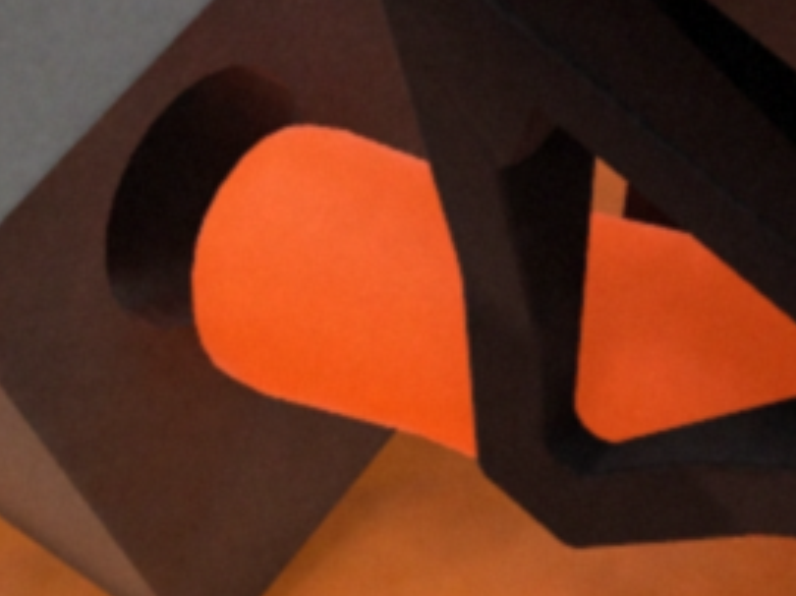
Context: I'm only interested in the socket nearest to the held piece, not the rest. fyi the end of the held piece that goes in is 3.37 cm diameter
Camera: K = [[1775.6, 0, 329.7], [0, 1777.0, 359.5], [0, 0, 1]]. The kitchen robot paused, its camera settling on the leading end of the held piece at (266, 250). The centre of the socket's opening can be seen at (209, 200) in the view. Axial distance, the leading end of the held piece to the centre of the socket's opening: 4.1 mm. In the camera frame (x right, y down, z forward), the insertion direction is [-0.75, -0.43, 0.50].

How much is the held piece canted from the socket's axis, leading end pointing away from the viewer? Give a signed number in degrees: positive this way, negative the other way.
3
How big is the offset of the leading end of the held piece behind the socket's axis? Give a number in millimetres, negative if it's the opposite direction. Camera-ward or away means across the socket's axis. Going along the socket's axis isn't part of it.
10.2
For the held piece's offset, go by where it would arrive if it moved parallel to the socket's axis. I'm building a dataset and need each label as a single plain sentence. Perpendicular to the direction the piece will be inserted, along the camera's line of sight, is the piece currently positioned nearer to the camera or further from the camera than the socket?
It is positioned further from the camera.
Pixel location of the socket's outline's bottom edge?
(142, 326)
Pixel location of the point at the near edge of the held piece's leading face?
(196, 214)
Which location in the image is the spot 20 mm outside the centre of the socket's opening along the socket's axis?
(332, 266)
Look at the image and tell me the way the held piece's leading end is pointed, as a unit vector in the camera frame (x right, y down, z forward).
[-0.79, -0.28, 0.55]
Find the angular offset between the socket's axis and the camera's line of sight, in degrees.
54°
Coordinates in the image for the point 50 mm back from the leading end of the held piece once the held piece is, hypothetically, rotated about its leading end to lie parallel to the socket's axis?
(595, 427)
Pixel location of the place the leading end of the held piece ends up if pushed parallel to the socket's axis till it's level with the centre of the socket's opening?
(243, 237)
